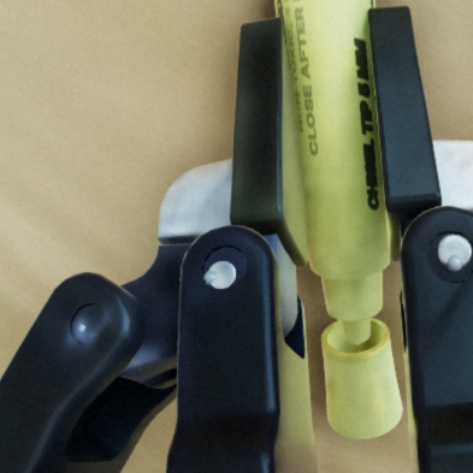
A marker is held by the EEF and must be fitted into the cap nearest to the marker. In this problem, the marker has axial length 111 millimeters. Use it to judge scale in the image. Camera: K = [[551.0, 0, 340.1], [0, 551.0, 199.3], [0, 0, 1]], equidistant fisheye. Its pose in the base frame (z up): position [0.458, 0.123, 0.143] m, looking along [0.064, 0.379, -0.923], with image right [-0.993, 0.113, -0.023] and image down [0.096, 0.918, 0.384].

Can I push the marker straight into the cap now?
Not yet. Tilt the marker's back end 4° nearer to the camera, pivoting on its leading end. Shift the marker 6.9 mm further from the camera. Then guide it straight in.

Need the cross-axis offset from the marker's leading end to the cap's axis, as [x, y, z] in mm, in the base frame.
[0.9, 0.0, -6.9]

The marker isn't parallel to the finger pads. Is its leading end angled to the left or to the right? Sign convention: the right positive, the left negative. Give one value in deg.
-1

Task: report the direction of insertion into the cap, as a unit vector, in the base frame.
[0.00, 1.00, 0.00]

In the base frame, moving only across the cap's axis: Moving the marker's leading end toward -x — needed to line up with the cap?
no
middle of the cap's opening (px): x=355, y=335
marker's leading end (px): x=358, y=344
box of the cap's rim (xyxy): [327, 319, 383, 352]
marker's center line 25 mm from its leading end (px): x=347, y=234
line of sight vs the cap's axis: 54°
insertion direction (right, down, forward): [0.11, 0.92, 0.38]
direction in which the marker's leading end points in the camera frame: [0.09, 0.95, 0.31]
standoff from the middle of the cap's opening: 2.6 mm
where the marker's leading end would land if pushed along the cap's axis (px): x=359, y=354
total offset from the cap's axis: 6.9 mm
